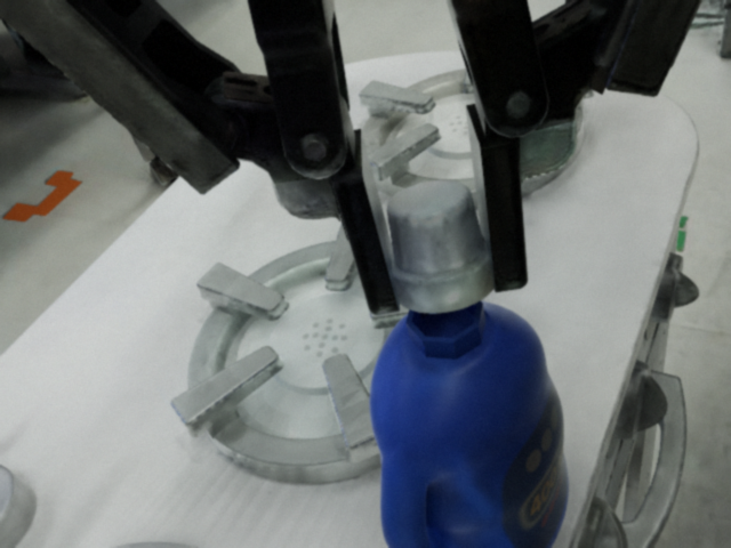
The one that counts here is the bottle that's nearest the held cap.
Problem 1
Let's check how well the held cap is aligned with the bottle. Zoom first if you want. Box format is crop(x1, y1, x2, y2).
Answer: crop(320, 150, 530, 360)
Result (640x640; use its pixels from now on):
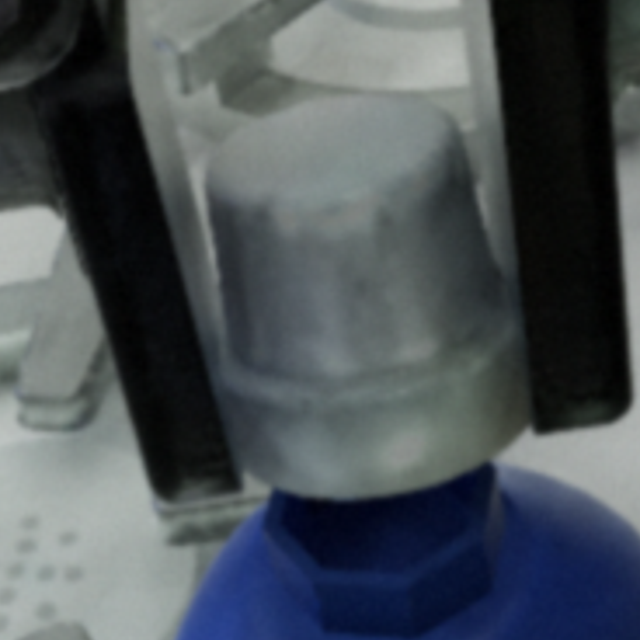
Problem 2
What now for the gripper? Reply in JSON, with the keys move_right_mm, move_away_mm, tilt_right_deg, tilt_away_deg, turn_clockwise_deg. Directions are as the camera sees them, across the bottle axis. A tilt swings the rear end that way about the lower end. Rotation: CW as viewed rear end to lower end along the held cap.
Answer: {"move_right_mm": -1.7, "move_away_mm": 1.1, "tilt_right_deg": 0, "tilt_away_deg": -14, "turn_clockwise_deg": 0}
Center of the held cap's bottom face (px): (383, 415)
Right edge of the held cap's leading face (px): (541, 382)
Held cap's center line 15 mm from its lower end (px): (349, 246)
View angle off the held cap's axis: 59°
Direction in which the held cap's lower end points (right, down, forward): [0.23, 0.85, 0.48]
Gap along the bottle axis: 10.2 mm
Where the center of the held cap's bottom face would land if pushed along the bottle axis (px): (401, 501)
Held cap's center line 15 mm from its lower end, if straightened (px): (354, 274)
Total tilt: 14°
